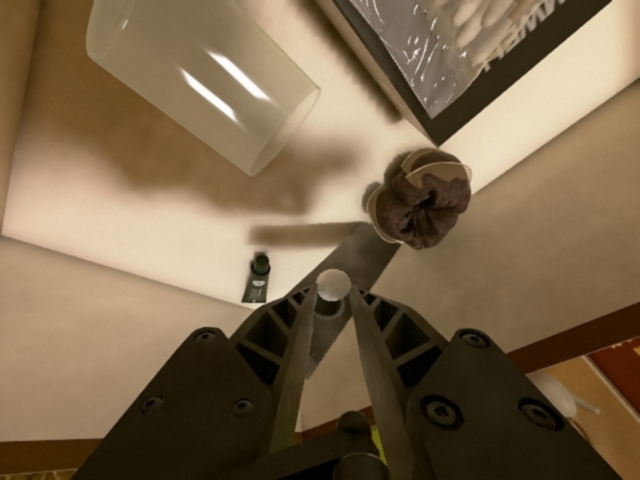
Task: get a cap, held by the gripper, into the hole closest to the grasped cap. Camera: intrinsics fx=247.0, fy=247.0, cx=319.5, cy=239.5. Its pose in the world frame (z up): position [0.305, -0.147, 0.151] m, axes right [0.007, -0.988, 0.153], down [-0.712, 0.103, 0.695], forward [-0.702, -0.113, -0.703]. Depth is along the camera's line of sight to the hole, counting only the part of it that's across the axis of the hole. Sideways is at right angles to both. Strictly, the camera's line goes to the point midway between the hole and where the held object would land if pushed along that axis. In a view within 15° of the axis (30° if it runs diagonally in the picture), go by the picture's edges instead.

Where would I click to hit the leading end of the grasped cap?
(330, 285)
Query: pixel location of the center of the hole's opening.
(324, 300)
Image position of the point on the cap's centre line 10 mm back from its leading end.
(335, 284)
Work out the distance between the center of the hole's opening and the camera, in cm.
13.4 cm
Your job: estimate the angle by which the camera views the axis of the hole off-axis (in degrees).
38 degrees
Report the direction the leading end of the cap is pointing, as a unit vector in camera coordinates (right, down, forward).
[-0.18, 0.20, 0.96]
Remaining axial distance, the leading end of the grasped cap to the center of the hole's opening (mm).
12.6 mm
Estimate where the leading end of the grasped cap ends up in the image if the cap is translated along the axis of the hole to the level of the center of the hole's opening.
(323, 299)
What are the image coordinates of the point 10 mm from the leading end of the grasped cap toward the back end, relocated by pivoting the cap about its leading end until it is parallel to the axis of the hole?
(337, 272)
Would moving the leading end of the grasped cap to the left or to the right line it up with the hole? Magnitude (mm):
Right, 0.4 mm
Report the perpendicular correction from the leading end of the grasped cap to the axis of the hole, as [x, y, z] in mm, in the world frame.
[0.0, -0.2, 0.5]
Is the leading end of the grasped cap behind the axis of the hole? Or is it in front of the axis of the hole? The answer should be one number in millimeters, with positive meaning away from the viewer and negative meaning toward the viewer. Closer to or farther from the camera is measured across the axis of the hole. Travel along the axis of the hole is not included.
0.3
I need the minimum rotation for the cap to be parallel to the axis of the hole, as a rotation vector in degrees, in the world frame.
[9, 33, -8]
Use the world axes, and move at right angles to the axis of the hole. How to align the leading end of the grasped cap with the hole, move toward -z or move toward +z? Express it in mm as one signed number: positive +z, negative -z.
0.5
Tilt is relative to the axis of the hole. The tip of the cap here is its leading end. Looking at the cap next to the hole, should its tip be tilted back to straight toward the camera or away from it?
Its tip should be tilted back toward the camera.
